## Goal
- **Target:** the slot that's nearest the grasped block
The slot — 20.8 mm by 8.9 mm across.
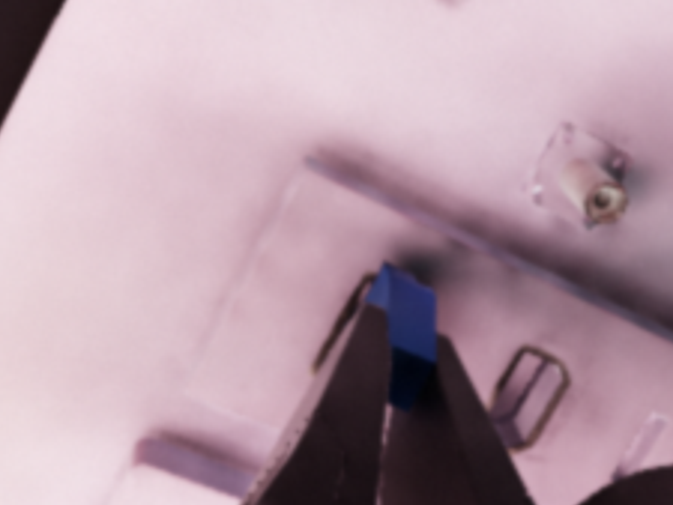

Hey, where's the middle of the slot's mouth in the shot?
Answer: (363, 333)
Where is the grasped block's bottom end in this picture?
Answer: (376, 308)
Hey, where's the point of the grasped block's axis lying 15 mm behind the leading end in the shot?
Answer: (388, 345)
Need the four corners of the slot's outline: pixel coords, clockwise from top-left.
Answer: (369, 277), (410, 296), (358, 386), (317, 369)
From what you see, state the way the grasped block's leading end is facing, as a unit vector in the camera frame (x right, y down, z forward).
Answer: [-0.17, -0.20, 0.96]
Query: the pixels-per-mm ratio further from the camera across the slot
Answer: 4.7
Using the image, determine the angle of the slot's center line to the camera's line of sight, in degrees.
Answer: 28.1
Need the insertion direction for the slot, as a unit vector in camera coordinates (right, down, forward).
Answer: [-0.17, -0.22, 0.96]
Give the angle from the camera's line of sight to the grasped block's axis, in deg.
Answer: 26.2
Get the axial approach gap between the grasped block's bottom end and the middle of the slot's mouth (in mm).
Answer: 0.8
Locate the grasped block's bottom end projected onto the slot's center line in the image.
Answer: (364, 334)
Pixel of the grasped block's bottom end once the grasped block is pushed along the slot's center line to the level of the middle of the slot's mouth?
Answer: (376, 307)
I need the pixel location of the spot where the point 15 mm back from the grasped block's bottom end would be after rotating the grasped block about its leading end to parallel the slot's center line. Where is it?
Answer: (388, 347)
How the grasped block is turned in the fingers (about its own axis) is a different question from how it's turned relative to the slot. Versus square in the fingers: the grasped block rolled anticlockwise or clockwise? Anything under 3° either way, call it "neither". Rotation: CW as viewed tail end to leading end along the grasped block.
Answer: neither
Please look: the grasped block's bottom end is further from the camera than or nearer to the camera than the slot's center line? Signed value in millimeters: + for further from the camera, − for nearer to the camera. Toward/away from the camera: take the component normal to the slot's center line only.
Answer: -4.4
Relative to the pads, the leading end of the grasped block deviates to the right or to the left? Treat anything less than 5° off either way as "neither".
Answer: neither
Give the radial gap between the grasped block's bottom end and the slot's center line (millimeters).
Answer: 5.7
